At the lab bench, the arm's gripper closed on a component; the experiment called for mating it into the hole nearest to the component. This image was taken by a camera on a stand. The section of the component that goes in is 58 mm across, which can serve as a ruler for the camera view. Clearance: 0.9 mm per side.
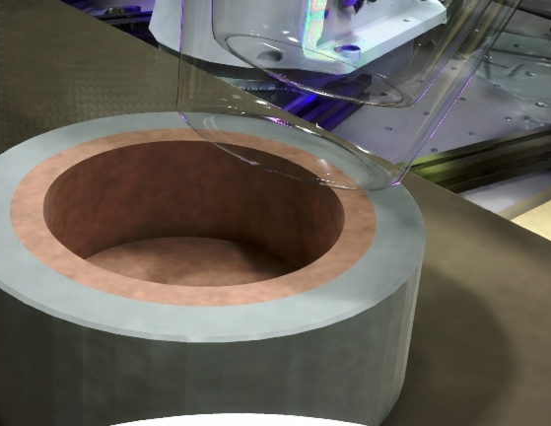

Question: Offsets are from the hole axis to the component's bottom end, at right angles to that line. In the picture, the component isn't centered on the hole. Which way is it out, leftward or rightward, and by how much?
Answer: Rightward, 17.4 mm
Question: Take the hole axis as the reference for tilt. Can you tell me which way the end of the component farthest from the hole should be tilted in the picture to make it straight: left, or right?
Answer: Left
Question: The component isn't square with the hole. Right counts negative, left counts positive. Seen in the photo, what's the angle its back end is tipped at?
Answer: -15°
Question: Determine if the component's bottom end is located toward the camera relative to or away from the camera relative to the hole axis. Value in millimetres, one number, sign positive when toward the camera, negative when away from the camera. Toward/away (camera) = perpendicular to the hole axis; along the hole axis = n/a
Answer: -5.1
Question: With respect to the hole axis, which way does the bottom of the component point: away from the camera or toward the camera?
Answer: toward
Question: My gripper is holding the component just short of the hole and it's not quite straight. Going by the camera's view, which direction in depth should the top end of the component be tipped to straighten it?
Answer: Toward the camera
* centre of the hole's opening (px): (195, 205)
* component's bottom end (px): (287, 148)
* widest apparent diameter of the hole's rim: 301 px
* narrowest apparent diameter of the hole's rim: 145 px
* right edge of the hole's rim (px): (345, 215)
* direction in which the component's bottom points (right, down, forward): [-0.32, 0.90, 0.29]
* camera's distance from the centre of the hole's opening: 23.7 cm
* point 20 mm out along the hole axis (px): (199, 114)
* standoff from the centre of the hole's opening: 11.5 mm
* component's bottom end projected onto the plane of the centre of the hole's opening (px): (282, 199)
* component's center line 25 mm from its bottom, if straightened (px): (297, 29)
